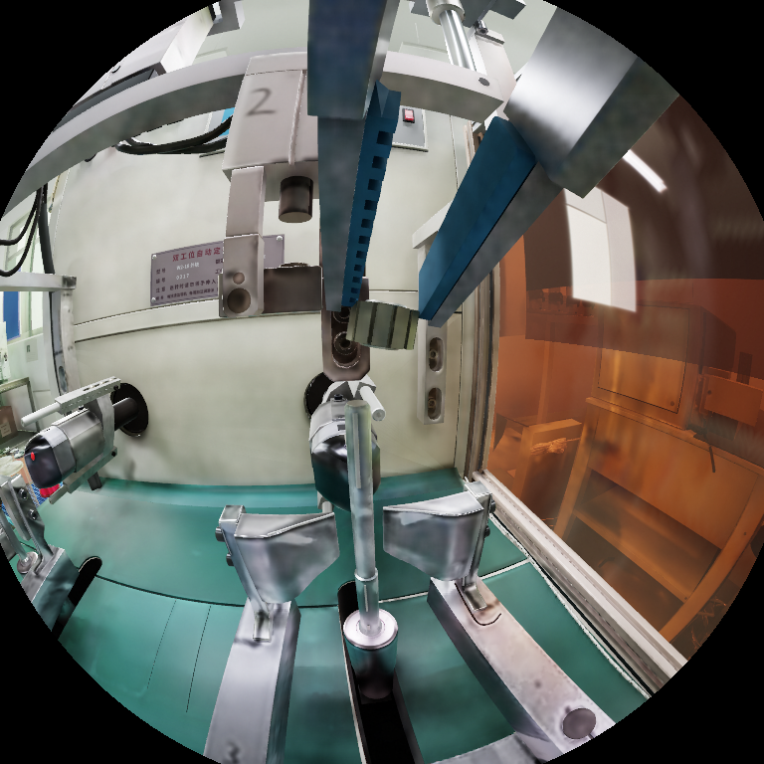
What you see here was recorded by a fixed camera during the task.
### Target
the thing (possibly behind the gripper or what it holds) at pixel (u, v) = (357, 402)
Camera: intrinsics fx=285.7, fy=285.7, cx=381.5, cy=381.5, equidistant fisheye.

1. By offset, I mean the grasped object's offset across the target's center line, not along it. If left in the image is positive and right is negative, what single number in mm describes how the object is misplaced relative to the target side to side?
-6.1 mm
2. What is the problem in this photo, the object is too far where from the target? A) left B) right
B
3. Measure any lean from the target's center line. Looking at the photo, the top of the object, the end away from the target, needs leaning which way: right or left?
left
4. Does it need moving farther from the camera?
Yes.
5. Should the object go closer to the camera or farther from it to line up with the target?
Farther
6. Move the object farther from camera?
Yes
